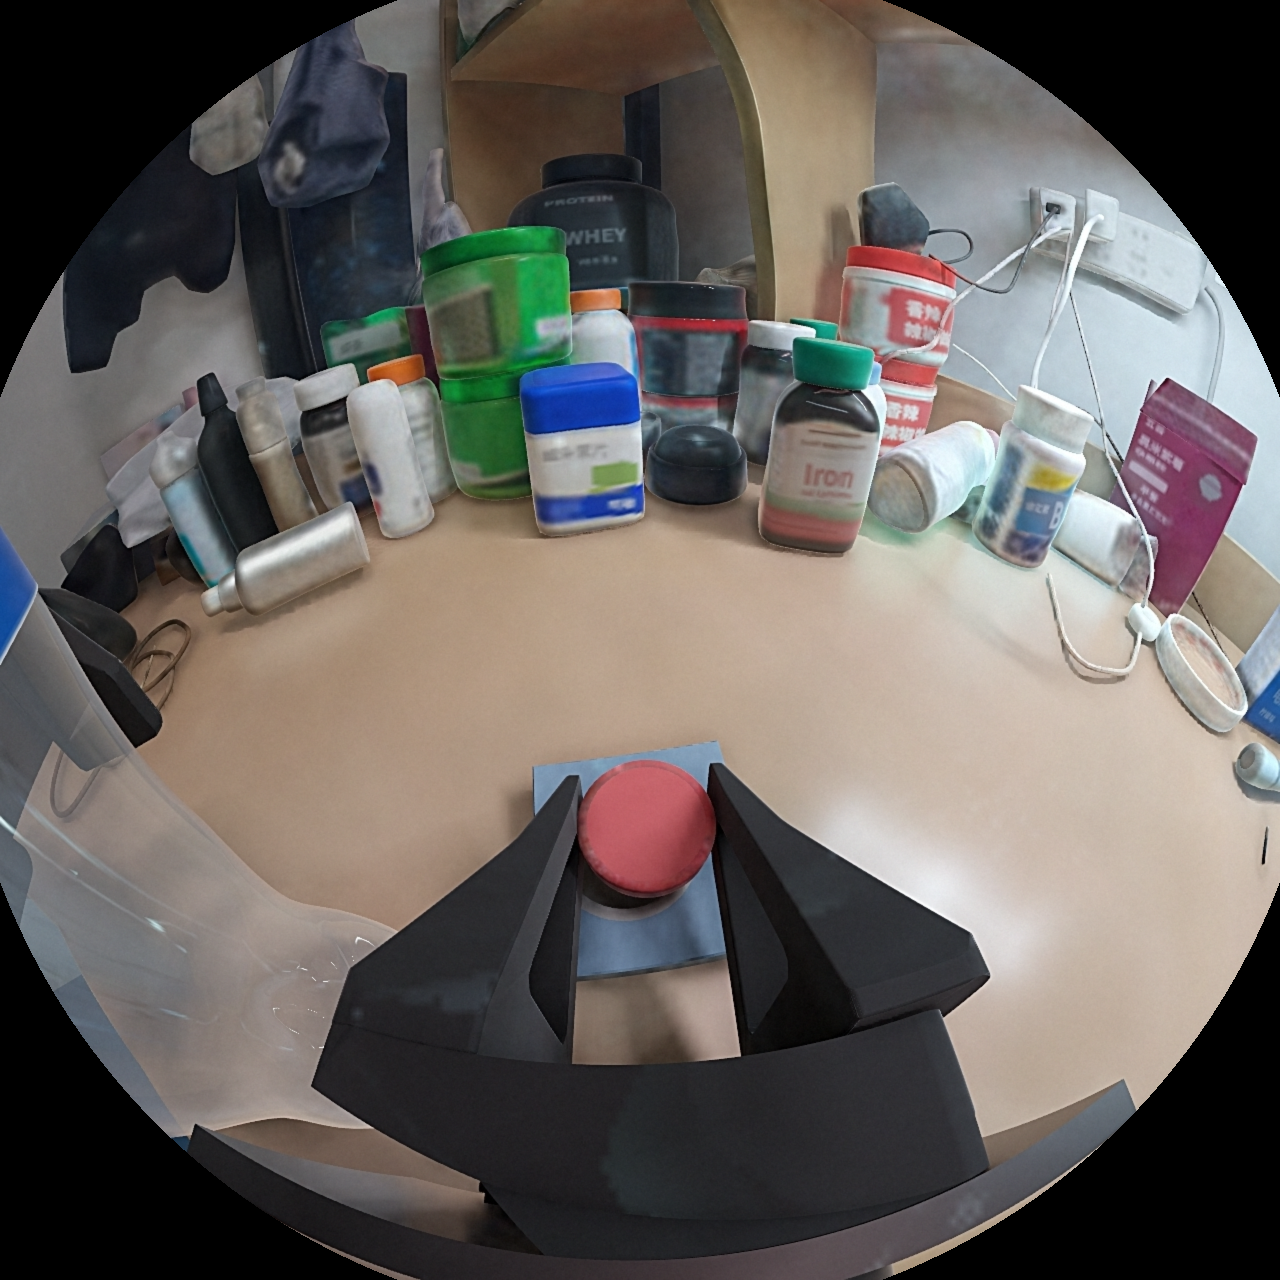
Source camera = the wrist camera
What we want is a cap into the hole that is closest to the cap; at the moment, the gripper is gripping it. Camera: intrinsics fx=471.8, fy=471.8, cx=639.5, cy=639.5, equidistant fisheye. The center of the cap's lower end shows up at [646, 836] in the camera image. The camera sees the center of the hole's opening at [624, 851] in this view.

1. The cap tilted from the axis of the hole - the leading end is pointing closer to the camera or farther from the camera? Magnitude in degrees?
12.4° farther

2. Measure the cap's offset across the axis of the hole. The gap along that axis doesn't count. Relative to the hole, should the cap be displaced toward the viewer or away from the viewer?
Away from the viewer

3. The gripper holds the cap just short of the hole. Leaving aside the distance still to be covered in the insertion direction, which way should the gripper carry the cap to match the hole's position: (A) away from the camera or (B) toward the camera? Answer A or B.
A
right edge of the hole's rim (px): [684, 843]
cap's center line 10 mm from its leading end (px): [646, 829]
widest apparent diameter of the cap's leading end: 126 px
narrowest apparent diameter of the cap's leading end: 120 px
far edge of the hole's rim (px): [618, 798]
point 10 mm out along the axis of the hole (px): [622, 838]
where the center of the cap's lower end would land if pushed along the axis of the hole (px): [647, 852]
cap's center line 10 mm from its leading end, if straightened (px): [645, 820]
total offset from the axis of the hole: 6.3 mm
